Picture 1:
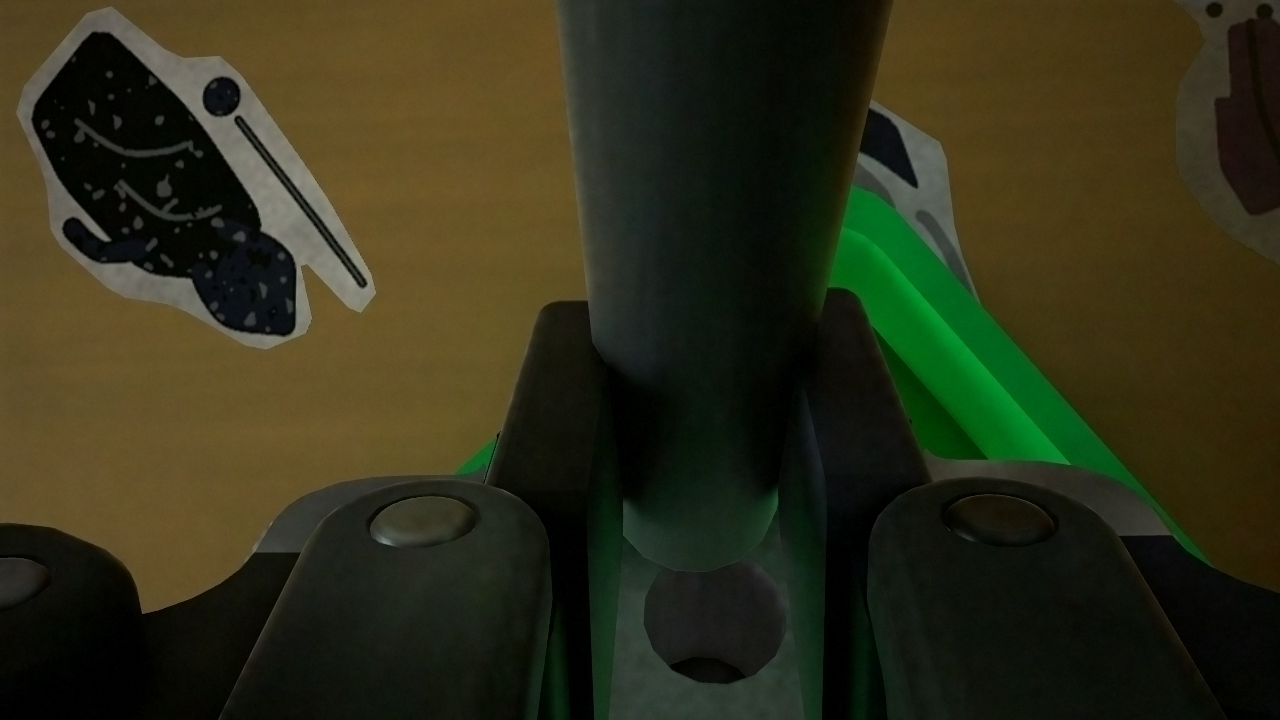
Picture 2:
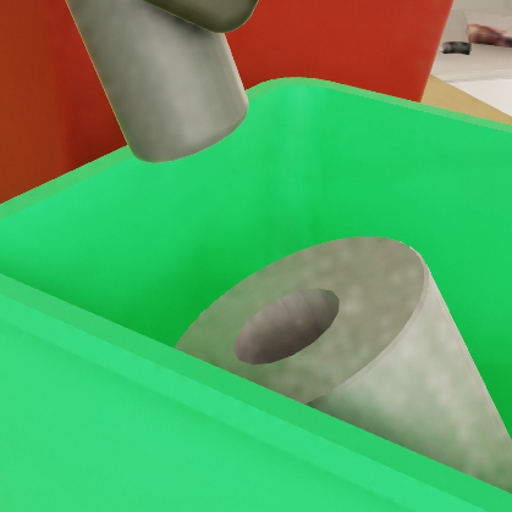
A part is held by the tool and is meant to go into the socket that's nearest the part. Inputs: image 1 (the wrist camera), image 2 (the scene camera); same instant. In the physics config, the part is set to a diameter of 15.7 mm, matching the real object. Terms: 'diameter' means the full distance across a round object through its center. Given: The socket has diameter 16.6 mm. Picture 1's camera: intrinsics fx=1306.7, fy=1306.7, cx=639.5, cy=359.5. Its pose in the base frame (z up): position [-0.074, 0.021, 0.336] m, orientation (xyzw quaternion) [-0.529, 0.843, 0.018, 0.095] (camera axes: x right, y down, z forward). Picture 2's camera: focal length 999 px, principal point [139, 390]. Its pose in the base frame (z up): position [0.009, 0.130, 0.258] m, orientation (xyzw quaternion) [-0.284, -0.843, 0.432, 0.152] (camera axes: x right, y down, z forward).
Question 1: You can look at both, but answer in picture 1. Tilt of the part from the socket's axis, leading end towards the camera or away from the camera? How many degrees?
away, 8 deg
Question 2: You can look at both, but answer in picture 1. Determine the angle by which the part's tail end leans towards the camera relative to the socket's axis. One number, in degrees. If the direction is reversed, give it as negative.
8
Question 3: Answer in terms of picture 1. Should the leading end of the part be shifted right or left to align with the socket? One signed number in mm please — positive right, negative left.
3.5
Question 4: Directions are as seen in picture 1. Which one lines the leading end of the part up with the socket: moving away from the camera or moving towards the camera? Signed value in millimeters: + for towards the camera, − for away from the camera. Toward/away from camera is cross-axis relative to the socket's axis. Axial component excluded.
-2.0
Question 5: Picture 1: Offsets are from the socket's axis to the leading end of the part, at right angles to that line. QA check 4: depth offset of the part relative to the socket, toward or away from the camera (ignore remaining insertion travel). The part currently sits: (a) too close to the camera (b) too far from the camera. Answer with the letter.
a
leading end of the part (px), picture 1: [693, 497]
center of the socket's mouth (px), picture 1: [715, 614]
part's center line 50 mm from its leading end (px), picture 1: [708, 219]
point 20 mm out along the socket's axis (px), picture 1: [724, 538]
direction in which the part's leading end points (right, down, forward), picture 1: [0.02, 0.44, 0.90]
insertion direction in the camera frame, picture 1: [0.00, 0.56, 0.83]
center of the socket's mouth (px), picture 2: [285, 325]
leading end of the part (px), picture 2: [193, 138]
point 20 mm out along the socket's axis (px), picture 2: [219, 213]
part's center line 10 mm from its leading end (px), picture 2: [163, 63]
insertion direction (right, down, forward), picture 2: [0.51, 0.73, 0.46]
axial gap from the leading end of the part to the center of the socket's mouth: 32.0 mm
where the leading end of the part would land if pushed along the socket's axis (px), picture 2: [303, 328]
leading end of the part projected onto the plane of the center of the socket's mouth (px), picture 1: [683, 627]
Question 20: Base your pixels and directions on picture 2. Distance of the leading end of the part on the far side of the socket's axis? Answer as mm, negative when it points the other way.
-3.5
